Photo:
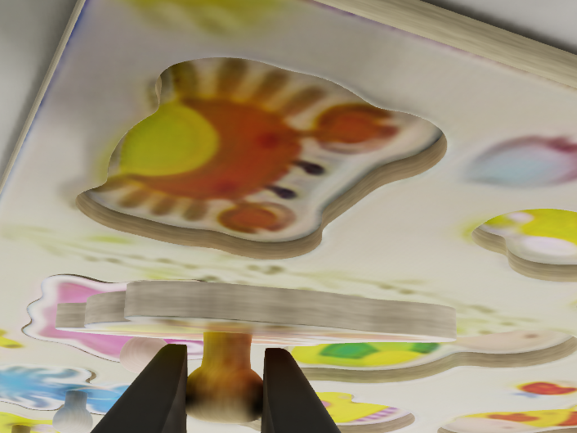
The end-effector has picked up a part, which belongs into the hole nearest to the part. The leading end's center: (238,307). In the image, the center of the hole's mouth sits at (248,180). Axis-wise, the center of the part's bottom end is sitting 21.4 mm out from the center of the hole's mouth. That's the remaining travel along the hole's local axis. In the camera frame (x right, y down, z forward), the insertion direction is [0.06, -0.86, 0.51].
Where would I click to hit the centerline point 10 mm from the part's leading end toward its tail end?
(234,381)

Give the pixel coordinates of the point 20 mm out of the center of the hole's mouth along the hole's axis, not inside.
(241,302)

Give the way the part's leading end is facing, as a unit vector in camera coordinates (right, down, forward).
[0.05, -0.96, 0.28]

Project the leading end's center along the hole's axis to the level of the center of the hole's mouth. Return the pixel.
(246,174)

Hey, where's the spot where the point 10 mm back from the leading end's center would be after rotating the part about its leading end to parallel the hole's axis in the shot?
(233,378)

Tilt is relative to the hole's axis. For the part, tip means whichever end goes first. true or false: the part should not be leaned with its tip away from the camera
false

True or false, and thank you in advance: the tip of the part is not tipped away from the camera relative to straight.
True

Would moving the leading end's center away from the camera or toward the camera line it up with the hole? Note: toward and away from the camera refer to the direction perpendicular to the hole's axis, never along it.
away

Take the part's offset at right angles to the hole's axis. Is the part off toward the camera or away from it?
toward

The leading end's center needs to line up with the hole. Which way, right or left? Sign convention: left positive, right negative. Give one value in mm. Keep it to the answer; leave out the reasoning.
-0.4

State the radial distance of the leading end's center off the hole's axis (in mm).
1.9
